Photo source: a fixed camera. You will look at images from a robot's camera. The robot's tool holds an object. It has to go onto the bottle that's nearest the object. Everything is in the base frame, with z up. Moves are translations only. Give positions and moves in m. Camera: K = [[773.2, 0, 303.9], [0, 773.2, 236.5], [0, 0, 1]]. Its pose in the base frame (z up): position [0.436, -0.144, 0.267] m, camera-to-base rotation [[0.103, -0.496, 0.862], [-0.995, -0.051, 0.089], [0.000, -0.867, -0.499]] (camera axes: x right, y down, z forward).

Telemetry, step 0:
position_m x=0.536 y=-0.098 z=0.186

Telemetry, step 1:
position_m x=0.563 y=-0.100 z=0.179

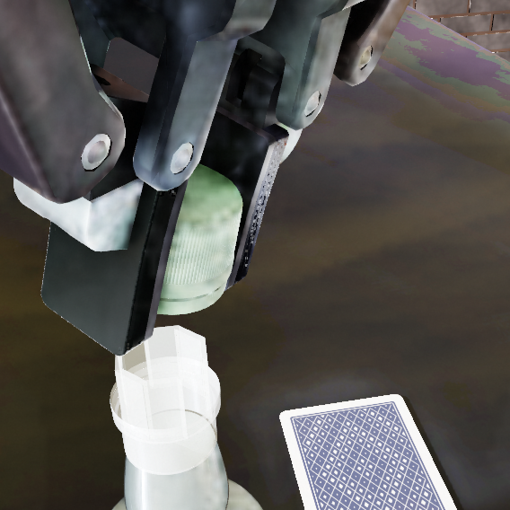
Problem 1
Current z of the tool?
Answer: 0.179
